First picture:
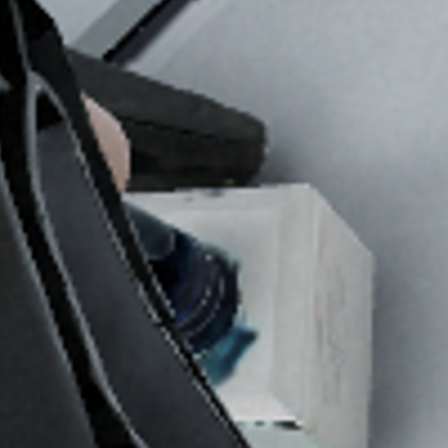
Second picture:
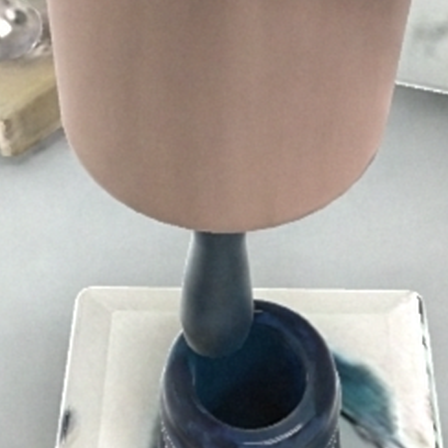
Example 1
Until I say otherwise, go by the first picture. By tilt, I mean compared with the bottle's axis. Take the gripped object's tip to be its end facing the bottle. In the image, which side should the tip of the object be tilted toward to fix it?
Left

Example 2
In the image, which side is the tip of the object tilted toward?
Right

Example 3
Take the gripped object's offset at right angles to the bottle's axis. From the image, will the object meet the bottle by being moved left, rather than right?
Yes

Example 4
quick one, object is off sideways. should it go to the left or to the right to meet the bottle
to the left

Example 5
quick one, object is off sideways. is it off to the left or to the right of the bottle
to the right

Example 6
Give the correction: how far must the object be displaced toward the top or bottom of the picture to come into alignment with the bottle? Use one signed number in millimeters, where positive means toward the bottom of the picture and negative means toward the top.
+2.1 mm

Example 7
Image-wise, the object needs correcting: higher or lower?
Lower

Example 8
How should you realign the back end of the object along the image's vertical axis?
Tilt it up

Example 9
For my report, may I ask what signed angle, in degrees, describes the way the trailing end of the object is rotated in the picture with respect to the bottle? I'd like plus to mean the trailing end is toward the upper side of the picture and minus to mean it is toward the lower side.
-2°
